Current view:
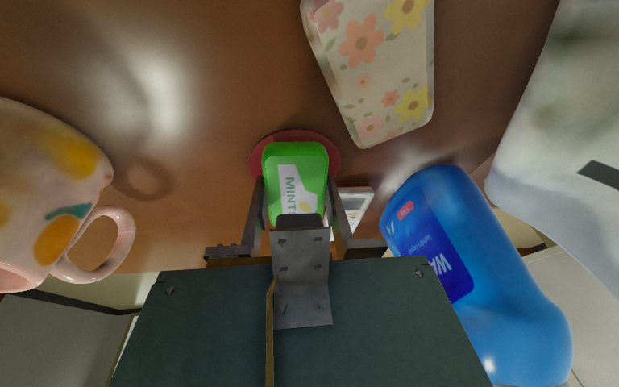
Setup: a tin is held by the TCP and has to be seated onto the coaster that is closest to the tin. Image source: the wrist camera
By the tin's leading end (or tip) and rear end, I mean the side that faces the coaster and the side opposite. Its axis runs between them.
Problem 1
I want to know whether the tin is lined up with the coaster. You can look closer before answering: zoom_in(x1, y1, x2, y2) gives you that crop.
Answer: zoom_in(210, 60, 410, 260)
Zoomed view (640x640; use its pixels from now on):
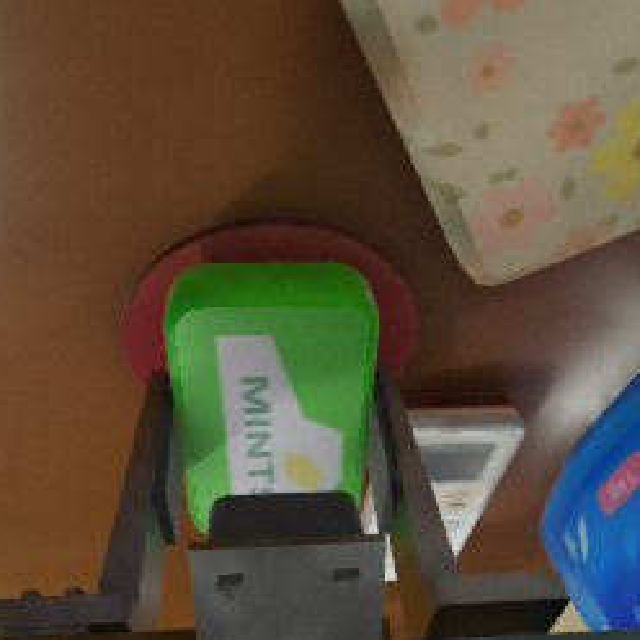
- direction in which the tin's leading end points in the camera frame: [-0.09, -0.64, 0.77]
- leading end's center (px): (272, 392)
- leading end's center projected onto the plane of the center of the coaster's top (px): (269, 349)
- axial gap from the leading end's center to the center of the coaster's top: 18 mm
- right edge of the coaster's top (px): (418, 340)
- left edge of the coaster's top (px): (123, 359)
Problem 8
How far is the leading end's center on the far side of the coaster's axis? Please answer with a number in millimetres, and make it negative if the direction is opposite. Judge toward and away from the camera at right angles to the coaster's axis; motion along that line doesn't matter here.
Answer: 0
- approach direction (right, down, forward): [-0.10, -0.80, 0.59]
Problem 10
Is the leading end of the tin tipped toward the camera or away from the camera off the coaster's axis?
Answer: away
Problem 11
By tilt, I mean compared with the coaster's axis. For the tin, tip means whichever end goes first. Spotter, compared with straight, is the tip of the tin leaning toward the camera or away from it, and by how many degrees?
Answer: Away from the camera, 13.8°
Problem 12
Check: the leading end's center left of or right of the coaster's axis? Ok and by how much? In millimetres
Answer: 1 mm left
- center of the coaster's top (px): (273, 349)
